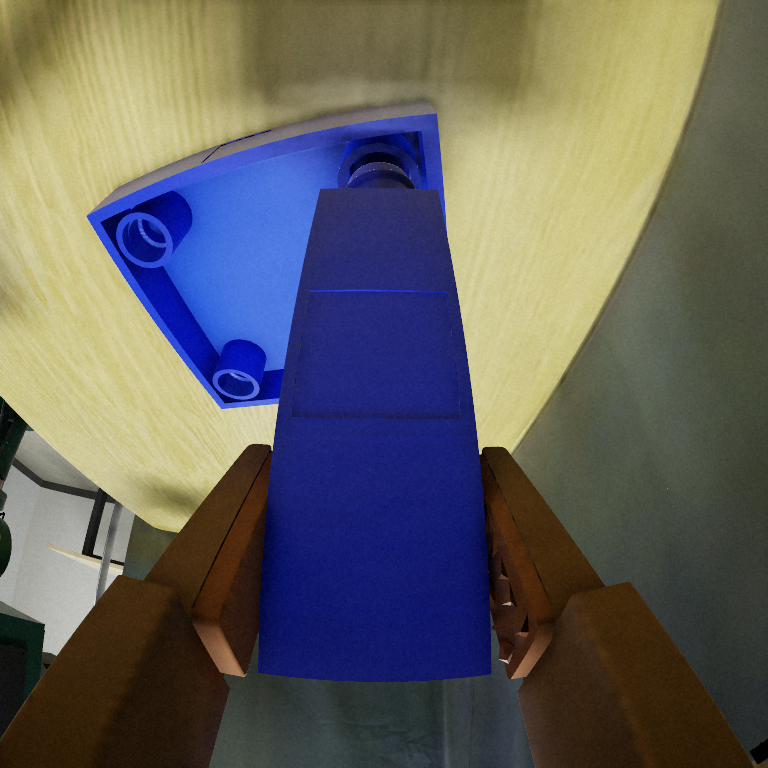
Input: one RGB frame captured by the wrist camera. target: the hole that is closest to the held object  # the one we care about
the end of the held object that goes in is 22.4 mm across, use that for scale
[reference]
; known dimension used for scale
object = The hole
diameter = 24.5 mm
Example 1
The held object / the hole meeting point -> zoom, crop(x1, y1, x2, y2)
crop(200, 10, 570, 380)
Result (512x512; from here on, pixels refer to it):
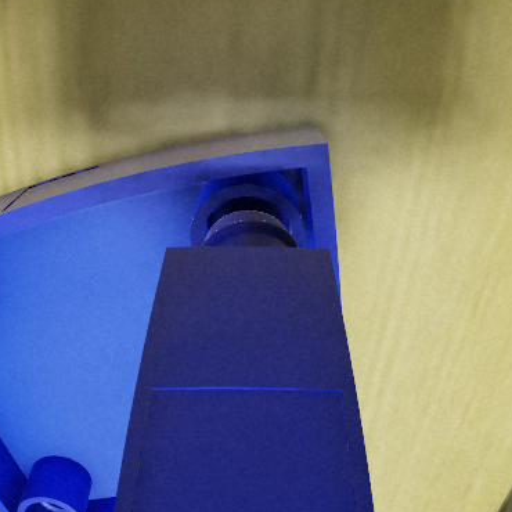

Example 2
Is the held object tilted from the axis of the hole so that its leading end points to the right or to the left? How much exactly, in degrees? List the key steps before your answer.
Leading end at (247, 246)
50 mm back along its center line: (245, 400)
If it were straight, that would be at (246, 369)
The difference has a component of 1.7 px to the left
At about 6.2 px/mm, that's 1.7 / 6.2 = 0.3 mm
Its rear end leans asin(0.3 / 50) = 0° that way
So: 0°

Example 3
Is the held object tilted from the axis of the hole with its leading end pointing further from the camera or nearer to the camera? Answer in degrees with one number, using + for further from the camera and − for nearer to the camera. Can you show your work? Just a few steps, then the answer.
Leading end at (247, 246)
50 mm back along its center line: (245, 400)
If it were straight, that would be at (246, 369)
The difference has a component of 32.5 px further from the camera
At about 4.84 px/mm, that's 32.5 / 4.84 = 6.7 mm
Its rear end leans asin(6.7 / 50) = 8° that way, so its leading end points nearer to the camera
So: -8

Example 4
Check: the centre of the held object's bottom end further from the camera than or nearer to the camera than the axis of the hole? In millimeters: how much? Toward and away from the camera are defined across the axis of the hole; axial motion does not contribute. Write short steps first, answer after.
Leading end at (247, 246), hole at (247, 236)
Gap along the axis ≈ 23.7 mm
Pushed straight in, it lands at (247, 214)
Its miss has a component of 23.0 px nearer to the camera
Scale that way ≈ 3.27 px/mm
Offset = 23.0 / 3.27 = 7.0 mm
So: nearer, 7.0 mm
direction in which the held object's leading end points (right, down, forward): [0.00, -0.87, 0.50]
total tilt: 8°
